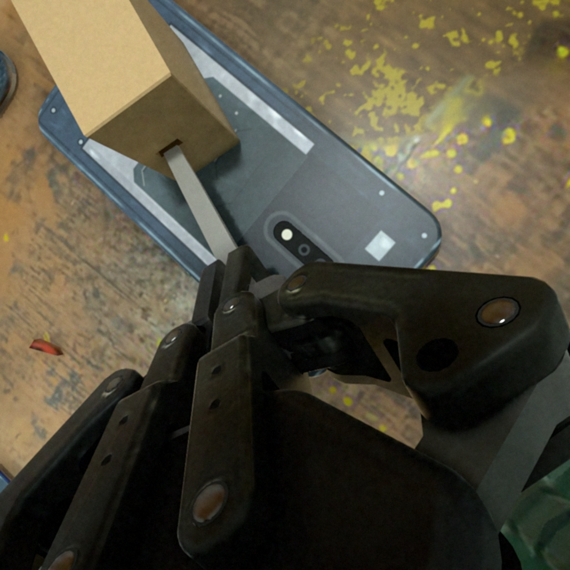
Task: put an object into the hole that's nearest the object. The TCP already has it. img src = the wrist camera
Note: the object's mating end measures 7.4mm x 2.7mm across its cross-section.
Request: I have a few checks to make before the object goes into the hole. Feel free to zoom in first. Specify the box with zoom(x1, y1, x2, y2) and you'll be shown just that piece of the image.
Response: zoom(120, 130, 230, 240)
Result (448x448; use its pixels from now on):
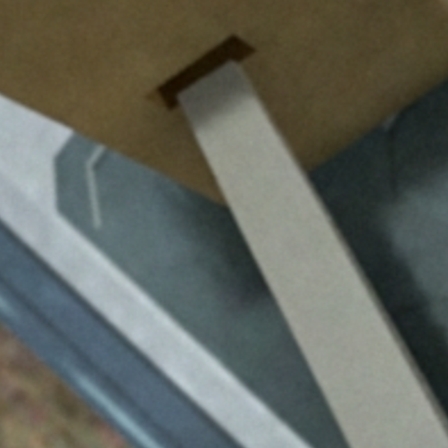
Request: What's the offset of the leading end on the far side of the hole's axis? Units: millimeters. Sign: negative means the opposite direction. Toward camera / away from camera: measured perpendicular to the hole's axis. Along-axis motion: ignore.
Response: 0
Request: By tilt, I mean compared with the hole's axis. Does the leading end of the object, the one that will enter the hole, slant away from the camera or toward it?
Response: toward
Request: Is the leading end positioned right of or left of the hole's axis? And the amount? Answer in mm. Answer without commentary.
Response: 0 mm
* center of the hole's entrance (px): (200, 73)
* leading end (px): (208, 80)
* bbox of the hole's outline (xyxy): [142, 33, 258, 112]
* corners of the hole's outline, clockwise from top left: (142, 96), (233, 33), (258, 50), (169, 112)
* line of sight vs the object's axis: 67.0°
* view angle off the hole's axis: 63.4°
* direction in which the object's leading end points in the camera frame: [-0.48, -0.88, 0.05]
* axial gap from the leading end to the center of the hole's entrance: 1 mm
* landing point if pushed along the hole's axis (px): (204, 74)
